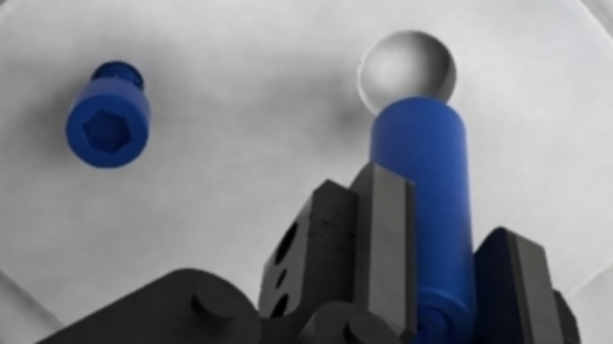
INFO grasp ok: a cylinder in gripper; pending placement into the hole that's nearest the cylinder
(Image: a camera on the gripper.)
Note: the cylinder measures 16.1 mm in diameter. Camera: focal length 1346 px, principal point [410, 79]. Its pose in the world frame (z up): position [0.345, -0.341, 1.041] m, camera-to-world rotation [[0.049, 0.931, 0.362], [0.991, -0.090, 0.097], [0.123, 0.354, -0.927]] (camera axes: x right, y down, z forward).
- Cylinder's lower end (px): [418, 136]
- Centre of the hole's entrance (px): [406, 77]
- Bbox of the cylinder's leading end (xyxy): [370, 95, 466, 175]
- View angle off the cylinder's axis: 33°
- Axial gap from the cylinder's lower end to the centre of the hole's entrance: 13 mm
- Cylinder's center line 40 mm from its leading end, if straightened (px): [455, 248]
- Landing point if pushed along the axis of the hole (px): [409, 107]

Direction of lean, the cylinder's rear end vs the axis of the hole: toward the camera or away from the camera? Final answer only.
Away

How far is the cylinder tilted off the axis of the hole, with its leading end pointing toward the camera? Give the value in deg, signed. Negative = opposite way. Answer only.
7

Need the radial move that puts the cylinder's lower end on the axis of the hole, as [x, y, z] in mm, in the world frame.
[-5.6, -0.1, 0.0]

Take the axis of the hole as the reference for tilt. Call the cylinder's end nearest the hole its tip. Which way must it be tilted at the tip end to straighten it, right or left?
left

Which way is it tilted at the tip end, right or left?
right

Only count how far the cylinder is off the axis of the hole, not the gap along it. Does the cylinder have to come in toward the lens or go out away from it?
in

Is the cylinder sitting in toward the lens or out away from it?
out

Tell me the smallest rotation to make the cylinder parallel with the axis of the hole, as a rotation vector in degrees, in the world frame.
[-8, -10, 0]
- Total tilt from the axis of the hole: 12°
